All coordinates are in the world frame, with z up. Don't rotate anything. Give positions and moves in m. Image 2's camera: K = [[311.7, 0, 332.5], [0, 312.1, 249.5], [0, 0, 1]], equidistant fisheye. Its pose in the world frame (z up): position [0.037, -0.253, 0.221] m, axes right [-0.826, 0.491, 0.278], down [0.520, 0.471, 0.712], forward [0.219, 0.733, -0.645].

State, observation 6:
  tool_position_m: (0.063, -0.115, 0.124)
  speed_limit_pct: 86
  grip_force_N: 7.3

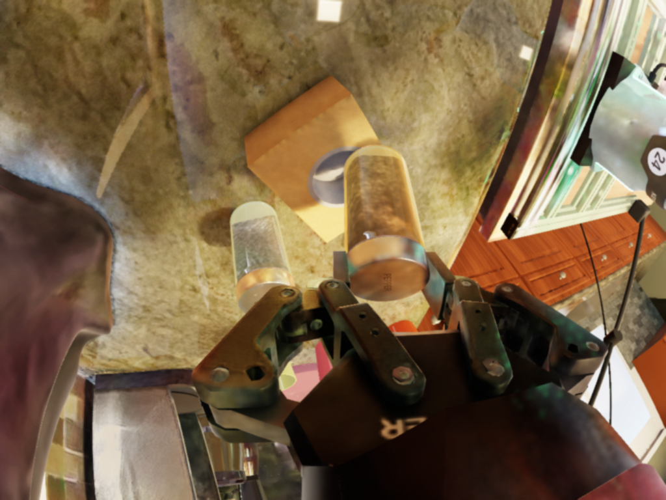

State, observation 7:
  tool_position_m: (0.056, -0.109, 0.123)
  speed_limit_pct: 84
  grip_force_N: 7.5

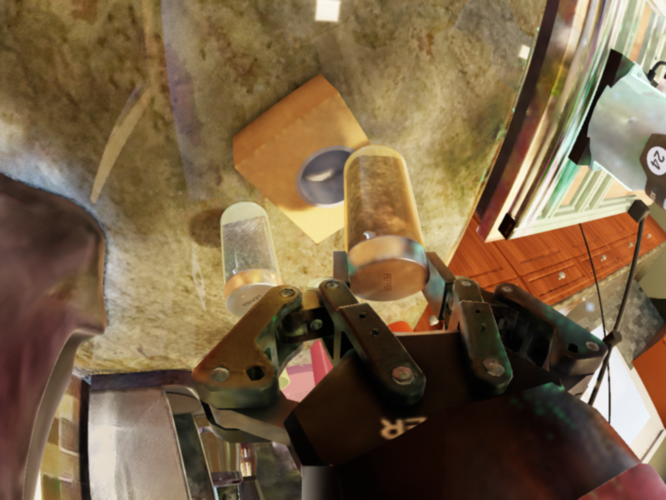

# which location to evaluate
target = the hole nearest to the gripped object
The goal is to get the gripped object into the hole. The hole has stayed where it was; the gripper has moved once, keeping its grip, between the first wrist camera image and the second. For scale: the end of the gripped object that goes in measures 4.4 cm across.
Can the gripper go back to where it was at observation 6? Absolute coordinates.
(0.063, -0.115, 0.124)
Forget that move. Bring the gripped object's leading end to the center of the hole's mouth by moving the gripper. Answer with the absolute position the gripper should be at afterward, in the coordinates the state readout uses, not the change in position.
(0.085, -0.117, 0.117)
